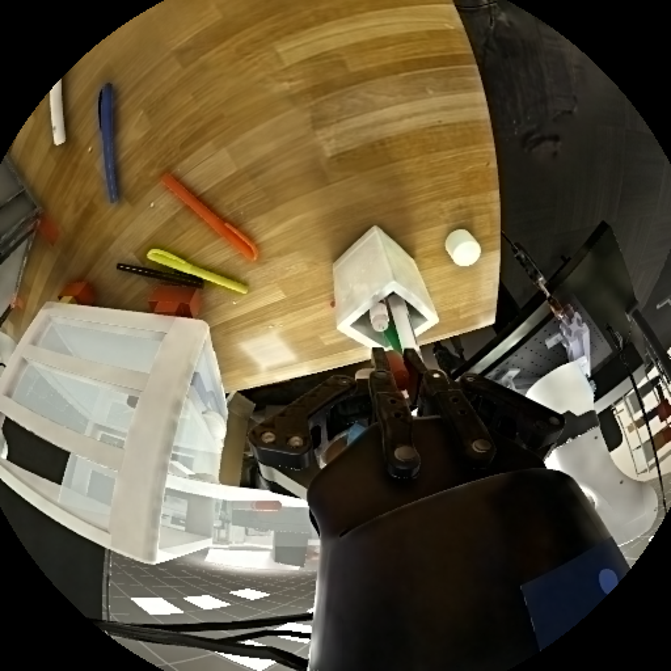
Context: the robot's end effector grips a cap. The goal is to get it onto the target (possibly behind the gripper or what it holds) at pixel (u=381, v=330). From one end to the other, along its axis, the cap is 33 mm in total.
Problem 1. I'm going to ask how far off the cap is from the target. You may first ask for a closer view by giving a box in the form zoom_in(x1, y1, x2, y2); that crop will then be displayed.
zoom_in(330, 280, 470, 420)
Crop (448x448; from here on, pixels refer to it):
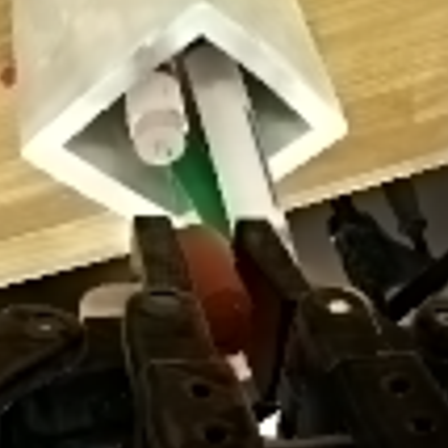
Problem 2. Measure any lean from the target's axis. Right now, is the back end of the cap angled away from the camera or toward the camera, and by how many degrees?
Toward the camera, 33 degrees
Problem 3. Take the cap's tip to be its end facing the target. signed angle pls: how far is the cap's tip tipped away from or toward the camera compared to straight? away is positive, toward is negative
+33°
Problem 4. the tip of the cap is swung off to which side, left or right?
left
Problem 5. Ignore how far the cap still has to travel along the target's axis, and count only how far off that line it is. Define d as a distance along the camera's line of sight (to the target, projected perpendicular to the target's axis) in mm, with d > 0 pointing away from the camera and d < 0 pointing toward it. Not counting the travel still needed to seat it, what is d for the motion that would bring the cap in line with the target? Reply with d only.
-2.4
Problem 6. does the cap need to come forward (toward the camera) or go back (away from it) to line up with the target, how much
forward, 2.4 mm
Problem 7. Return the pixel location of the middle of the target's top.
(163, 161)
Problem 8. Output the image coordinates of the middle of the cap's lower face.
(193, 257)
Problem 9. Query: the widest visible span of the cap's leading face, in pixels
72 px
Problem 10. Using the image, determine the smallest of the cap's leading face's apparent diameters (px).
66 px
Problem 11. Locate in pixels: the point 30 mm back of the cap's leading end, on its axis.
(219, 318)
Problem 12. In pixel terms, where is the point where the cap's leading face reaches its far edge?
(201, 289)
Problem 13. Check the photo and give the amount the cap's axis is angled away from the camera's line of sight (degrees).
24 degrees
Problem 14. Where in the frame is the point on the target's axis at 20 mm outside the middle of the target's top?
(176, 229)
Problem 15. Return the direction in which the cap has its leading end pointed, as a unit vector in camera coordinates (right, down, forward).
[0.04, -0.28, 0.96]
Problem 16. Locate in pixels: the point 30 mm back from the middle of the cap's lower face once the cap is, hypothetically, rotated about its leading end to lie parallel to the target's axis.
(216, 381)
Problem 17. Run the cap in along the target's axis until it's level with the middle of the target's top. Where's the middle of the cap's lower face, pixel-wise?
(175, 165)
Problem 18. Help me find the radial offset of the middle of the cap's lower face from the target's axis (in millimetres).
3.5 mm
